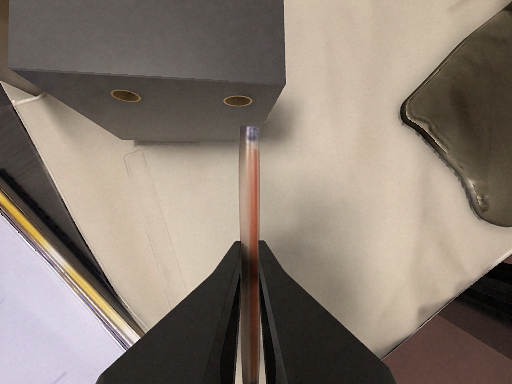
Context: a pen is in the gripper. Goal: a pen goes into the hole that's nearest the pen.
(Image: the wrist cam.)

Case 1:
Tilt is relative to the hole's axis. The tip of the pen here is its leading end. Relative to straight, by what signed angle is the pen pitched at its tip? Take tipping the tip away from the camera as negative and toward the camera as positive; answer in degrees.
+5°
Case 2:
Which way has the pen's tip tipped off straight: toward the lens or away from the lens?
Toward the lens, by 5°.
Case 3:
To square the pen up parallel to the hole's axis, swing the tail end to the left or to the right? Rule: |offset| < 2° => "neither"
neither
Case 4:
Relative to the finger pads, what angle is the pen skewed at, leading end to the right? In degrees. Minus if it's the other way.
1
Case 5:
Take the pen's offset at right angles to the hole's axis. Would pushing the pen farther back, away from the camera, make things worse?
Yes
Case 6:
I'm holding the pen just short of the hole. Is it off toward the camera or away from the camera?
It's off away from the camera.
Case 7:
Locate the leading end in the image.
(249, 126)
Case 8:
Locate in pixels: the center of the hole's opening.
(237, 101)
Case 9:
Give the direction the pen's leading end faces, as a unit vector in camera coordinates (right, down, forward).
[0.00, -1.00, -0.05]
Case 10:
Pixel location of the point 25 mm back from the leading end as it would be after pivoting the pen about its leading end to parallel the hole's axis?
(250, 178)
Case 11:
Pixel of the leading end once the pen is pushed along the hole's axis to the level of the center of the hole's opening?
(249, 105)
